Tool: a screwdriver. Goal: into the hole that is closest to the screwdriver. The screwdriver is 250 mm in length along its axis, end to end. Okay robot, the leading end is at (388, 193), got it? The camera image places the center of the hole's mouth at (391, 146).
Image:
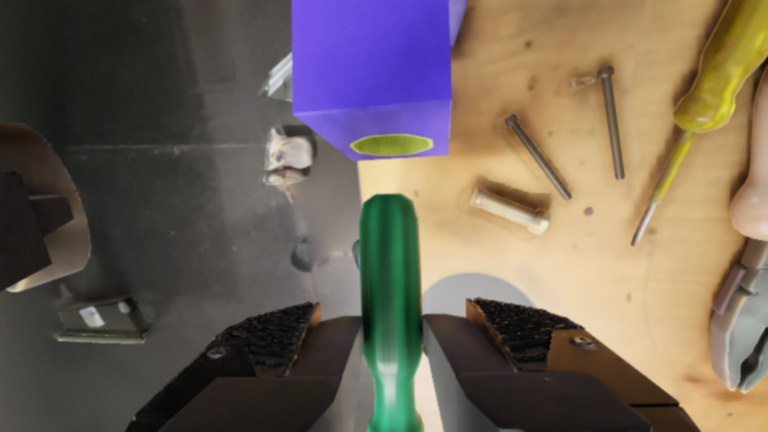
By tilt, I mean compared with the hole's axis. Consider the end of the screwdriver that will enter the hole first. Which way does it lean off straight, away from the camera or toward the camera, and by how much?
Toward the camera, 8°
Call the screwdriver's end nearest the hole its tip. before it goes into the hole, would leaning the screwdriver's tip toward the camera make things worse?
yes
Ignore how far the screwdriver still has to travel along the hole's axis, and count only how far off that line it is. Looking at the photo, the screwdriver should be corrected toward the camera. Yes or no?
Yes
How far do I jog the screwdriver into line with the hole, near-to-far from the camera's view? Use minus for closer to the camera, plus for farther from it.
-7.4 mm
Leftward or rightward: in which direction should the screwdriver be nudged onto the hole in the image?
Rightward
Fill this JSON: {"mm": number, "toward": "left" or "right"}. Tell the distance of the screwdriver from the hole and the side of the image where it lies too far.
{"mm": 1.8, "toward": "left"}
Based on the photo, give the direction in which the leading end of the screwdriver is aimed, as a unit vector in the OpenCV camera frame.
[-0.03, -1.00, -0.08]
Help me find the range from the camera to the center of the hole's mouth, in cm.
12.3 cm
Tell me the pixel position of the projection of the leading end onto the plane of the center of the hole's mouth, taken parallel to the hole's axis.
(387, 151)
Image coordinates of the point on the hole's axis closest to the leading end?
(392, 191)
